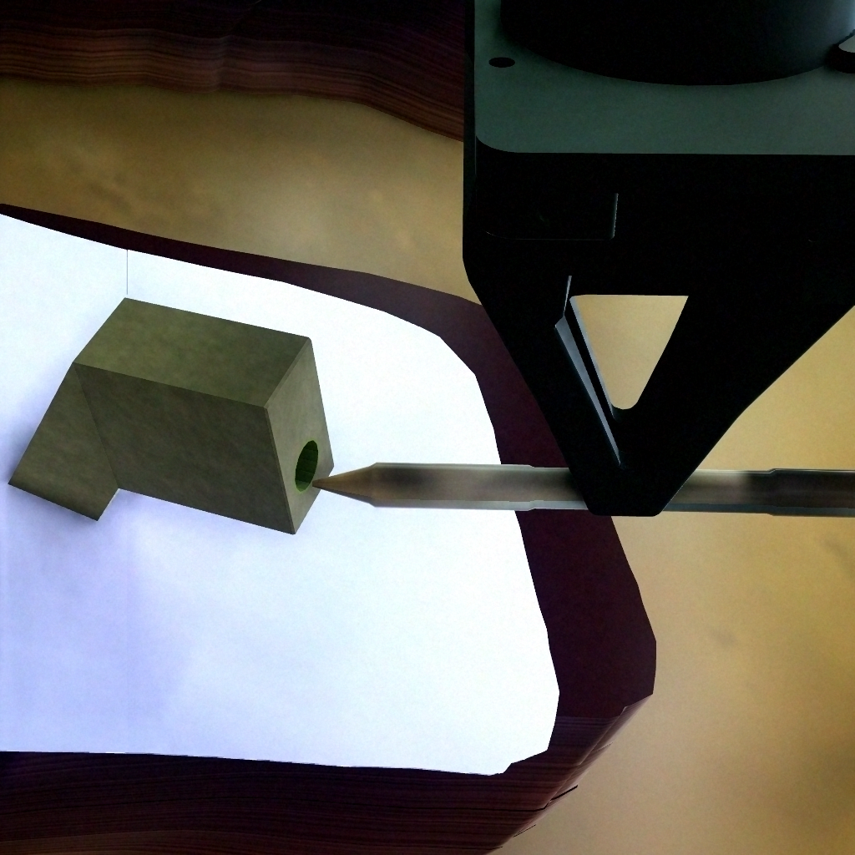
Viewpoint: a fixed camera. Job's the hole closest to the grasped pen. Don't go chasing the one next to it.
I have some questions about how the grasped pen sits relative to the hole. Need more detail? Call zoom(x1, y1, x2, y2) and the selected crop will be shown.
zoom(230, 380, 450, 600)
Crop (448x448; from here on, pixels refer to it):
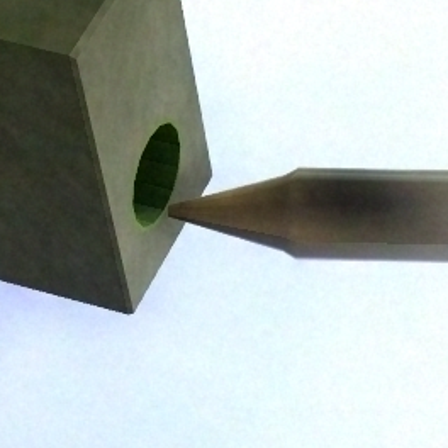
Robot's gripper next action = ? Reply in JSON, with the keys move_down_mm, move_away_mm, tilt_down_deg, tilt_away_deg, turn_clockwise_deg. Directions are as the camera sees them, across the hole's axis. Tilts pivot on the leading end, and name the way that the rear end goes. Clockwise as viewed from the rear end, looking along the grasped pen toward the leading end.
{"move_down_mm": -3.3, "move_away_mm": -2.6, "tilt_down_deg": 13, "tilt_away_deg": -16, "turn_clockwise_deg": 0}
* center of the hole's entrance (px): [156, 174]
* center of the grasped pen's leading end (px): [168, 211]
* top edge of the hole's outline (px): [170, 122]
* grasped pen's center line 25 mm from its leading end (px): [411, 215]
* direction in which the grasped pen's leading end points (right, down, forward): [-1.00, -0.02, 0.01]
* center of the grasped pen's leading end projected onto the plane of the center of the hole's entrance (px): [158, 208]
